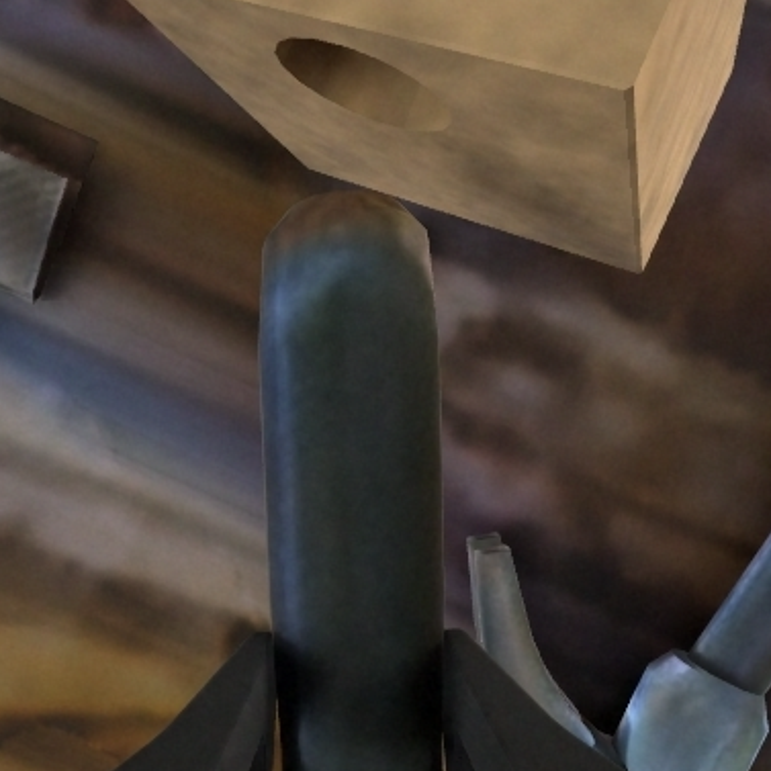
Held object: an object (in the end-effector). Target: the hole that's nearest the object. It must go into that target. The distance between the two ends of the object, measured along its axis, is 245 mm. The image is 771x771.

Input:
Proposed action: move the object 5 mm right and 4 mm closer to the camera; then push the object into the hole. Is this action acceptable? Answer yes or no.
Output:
No. That move goes the wrong way. Swing the object's tail end 22° left and 18° farther from the camera, pivoting on its leading end. Move the object 5 mm left and 4 mm closer to the camera. Then guide it straight in.
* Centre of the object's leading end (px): (344, 214)
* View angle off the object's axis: 65°
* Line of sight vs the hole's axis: 72°
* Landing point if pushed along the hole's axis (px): (386, 107)
